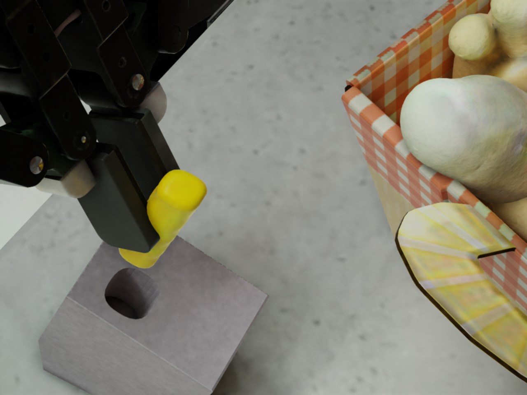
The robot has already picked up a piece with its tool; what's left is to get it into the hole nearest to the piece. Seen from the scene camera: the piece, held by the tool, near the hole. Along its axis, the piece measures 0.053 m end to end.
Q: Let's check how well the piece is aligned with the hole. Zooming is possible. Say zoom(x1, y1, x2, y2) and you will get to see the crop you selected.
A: zoom(40, 160, 220, 340)
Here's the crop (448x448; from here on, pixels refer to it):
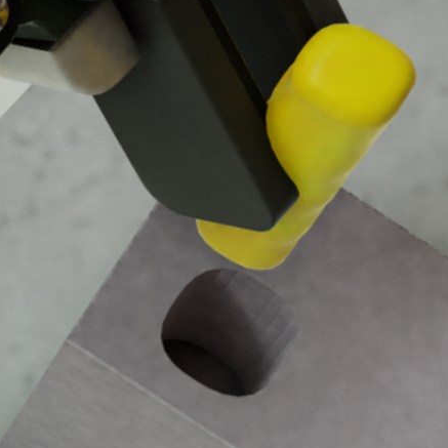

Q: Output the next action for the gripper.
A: Move the piece 4.5 mm right and 4.3 mm toward the bottom of the picture. Then guide it straight in.

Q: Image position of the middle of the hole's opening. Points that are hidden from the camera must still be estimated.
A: x=230, y=332

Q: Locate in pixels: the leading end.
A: x=247, y=225

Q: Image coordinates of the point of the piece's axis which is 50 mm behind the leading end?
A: x=353, y=75

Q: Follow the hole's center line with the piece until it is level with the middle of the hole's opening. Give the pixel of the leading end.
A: x=197, y=297

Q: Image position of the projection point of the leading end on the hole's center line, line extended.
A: x=281, y=262
